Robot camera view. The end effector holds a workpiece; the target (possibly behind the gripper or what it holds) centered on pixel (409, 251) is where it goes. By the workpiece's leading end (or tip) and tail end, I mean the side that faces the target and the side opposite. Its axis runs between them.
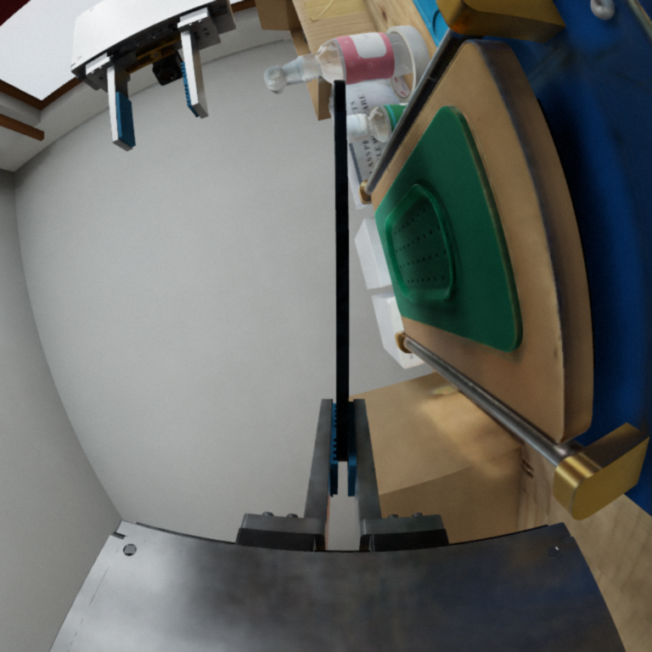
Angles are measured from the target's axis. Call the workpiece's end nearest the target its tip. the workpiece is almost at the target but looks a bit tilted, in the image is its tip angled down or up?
its tip is angled down.

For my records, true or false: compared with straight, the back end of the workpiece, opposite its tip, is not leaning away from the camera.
False

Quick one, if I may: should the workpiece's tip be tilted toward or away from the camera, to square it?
Away

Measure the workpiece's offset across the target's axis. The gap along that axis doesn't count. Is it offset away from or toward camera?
Toward
